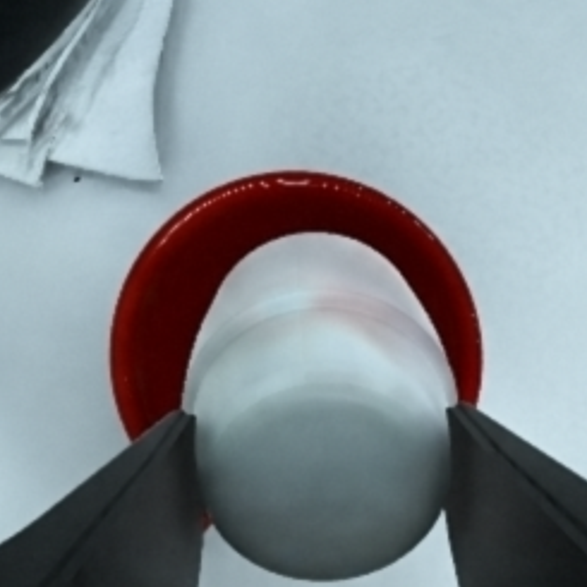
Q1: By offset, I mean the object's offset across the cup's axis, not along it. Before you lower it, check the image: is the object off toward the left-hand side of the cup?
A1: No

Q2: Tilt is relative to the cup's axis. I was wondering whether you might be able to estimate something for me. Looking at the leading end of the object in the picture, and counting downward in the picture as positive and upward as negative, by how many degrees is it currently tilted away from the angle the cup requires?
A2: -27°

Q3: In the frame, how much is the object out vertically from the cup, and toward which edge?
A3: 1.3 mm, toward the top edge

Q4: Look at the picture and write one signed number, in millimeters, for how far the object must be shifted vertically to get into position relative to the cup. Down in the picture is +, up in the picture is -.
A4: +1.3 mm

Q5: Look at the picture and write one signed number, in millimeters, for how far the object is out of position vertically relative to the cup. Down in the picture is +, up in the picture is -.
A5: -1.3 mm
